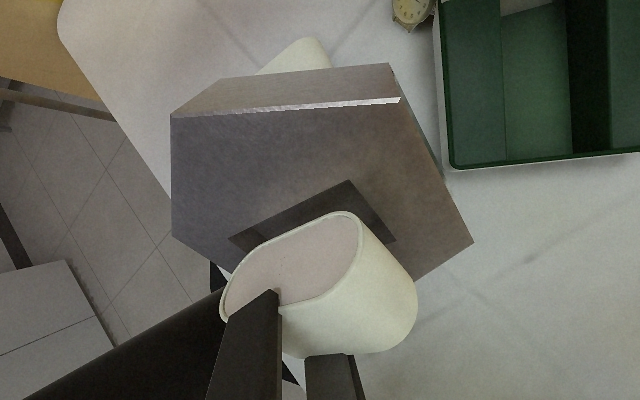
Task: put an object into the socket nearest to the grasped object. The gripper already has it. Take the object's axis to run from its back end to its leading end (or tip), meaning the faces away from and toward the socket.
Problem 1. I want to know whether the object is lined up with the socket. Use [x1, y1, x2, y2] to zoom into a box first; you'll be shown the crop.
[110, 40, 460, 390]
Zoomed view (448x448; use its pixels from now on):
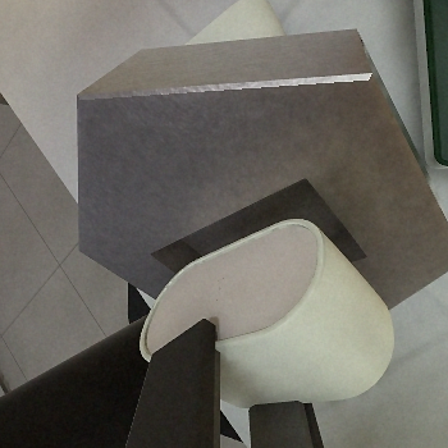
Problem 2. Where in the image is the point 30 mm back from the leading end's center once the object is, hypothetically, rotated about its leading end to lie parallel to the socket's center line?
[256, 351]
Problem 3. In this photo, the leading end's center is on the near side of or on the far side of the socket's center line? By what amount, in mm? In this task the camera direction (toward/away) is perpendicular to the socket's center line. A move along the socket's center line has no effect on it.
far side, 3.7 mm
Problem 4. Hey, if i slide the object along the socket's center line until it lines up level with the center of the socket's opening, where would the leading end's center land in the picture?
[269, 264]
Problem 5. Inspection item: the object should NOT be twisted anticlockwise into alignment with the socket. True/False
True
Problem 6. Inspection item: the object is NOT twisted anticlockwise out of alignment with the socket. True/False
False
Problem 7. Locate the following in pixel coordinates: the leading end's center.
[268, 273]
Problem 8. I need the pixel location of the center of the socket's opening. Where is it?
[252, 255]
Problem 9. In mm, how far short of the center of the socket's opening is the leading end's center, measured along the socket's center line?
4.1 mm
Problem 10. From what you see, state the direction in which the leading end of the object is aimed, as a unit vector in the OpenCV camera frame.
[0.13, -0.66, 0.74]
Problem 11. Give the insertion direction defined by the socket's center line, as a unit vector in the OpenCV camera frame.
[0.12, -0.67, 0.73]
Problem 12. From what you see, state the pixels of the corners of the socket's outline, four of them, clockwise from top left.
[149, 254], [306, 177], [368, 257], [218, 304]
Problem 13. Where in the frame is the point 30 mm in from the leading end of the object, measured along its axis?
[255, 350]
